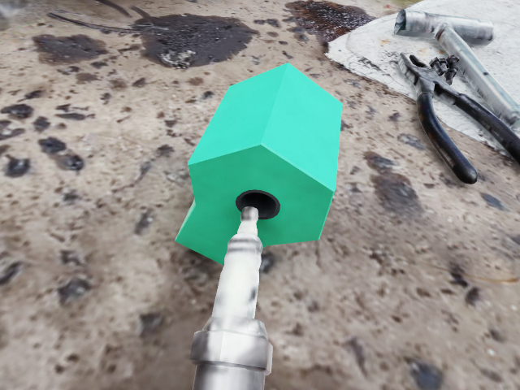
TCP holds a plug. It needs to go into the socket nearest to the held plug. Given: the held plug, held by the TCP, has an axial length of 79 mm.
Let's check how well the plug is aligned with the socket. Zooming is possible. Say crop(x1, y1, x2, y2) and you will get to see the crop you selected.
crop(130, 130, 350, 350)
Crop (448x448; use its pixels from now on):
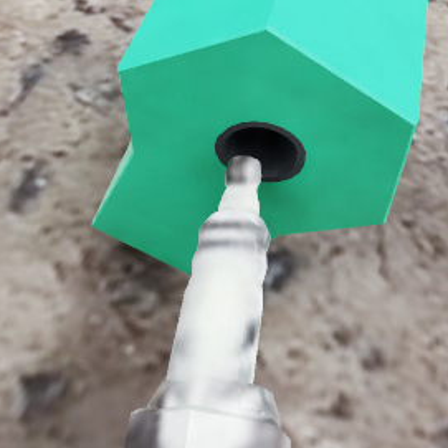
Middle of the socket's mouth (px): x=259, y=153
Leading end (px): x=244, y=164
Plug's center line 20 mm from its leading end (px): x=226, y=281
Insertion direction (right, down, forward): [0.21, -0.73, 0.65]
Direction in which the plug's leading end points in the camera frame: [0.12, -0.83, 0.55]
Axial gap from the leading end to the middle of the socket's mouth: 2.7 mm
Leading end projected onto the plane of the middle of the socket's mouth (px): x=248, y=151
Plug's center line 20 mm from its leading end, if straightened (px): x=212, y=270
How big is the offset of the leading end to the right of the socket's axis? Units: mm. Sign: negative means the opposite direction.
-1.9
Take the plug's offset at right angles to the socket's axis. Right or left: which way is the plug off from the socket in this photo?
It's off to the left.
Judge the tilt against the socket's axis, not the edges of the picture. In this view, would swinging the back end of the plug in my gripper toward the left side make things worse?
No
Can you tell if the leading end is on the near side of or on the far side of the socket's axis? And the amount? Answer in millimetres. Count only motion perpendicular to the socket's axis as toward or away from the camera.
0.4 mm to the far side
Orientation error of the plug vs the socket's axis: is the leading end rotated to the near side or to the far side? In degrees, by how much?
7° to the near side
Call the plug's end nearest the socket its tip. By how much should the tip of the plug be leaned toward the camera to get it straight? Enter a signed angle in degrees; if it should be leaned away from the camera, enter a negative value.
-7°
